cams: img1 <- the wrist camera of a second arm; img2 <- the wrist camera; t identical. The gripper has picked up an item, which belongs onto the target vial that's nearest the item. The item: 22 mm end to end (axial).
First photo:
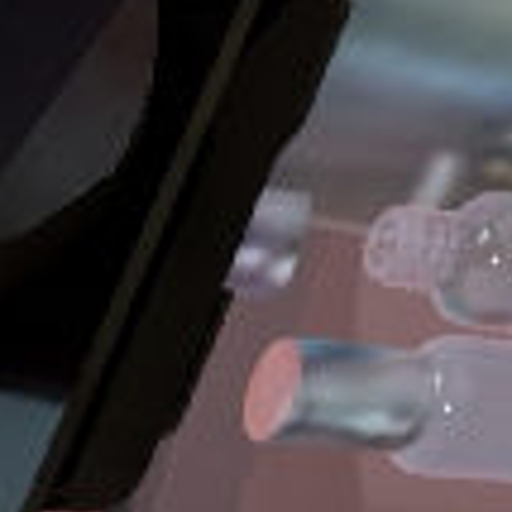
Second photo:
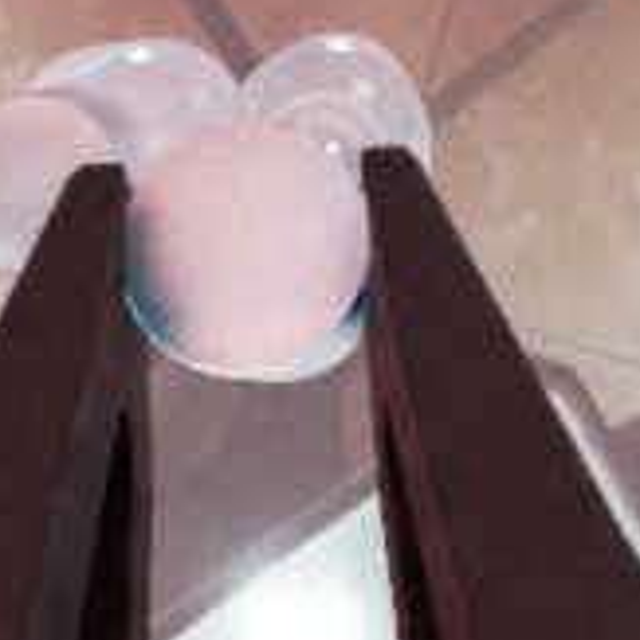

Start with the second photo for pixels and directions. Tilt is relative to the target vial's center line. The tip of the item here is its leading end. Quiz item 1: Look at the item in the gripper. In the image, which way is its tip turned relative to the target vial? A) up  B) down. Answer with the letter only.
B

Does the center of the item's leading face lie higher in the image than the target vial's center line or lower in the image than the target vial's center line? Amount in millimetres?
lower, 6.4 mm

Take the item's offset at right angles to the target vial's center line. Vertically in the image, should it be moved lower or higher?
Higher

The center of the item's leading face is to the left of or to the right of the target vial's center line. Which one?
left

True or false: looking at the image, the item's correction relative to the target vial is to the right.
True

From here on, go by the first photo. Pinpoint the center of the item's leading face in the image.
(294, 246)

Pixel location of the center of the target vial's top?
(385, 242)

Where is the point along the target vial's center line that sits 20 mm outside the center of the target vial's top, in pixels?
(261, 222)

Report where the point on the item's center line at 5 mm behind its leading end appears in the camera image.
(258, 242)

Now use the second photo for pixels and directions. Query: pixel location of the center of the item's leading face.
(278, 277)

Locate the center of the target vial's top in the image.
(320, 169)

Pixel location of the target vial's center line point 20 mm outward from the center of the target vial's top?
(310, 207)

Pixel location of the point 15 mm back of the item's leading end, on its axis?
(255, 254)

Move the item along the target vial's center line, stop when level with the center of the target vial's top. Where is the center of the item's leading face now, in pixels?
(292, 234)

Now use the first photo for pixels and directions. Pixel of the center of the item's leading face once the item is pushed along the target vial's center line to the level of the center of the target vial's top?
(398, 262)

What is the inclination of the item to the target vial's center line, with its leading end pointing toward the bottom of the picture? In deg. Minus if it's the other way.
-2
